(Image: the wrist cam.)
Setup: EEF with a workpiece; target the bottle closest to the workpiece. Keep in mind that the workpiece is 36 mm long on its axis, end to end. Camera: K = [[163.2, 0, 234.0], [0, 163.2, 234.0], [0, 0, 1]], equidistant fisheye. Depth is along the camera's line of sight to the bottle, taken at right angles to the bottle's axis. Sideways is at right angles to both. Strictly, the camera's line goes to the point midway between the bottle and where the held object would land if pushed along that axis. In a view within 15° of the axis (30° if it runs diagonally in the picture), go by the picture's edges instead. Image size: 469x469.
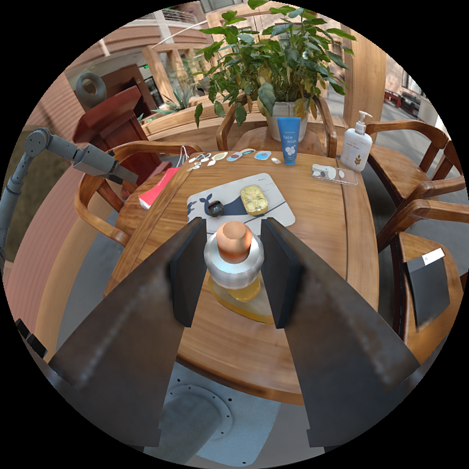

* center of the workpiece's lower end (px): x=234, y=264
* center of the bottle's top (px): x=241, y=281
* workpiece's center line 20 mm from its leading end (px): x=234, y=248
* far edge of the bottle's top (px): x=233, y=268
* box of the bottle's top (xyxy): [225, 265, 259, 298]
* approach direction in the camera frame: [0.22, 0.53, 0.82]
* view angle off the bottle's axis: 19°
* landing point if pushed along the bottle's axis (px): x=241, y=276
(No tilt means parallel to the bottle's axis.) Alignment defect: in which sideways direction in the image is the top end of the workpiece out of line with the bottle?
Right
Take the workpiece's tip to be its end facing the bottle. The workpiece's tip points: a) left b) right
a
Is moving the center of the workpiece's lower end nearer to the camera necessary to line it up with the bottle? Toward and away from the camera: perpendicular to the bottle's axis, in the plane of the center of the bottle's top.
yes
